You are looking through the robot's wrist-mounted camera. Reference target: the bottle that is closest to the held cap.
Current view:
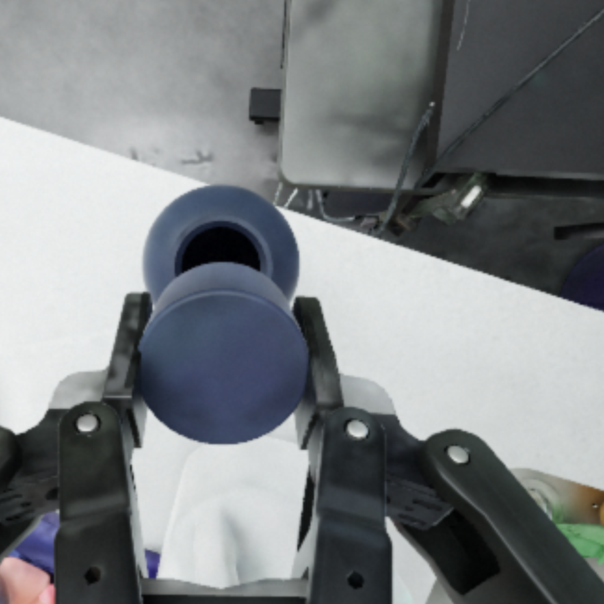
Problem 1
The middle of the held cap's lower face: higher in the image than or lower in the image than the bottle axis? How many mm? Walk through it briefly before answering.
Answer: Leading end at (222, 330), bottle at (220, 268)
Gap along the axis ≈ 25.4 mm
Pushed straight on, it lands at (222, 319)
Its miss has a component of 51.6 px toward the bottom of the picture
Scale that way ≈ 2.83 px/mm
Offset = 51.6 / 2.83 = 18.2 mm
Final answer: lower, 18.2 mm

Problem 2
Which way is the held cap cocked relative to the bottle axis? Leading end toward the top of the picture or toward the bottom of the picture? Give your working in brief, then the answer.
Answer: Leading end at (222, 330)
20 mm back along its center line: (222, 359)
If it were straight, that would be at (222, 342)
The difference has a component of 17.2 px toward the bottom of the picture
At about 3.83 px/mm, that's 17.2 / 3.83 = 4.5 mm
Its back end leans asin(4.5 / 20) = 13° that way, so its leading end points toward the top of the picture
Final answer: up

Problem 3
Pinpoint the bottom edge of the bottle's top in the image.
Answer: (220, 320)

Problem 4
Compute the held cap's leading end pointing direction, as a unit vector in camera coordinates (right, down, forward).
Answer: [-0.01, -0.38, 0.92]

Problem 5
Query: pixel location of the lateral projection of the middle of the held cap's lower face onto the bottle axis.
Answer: (220, 269)
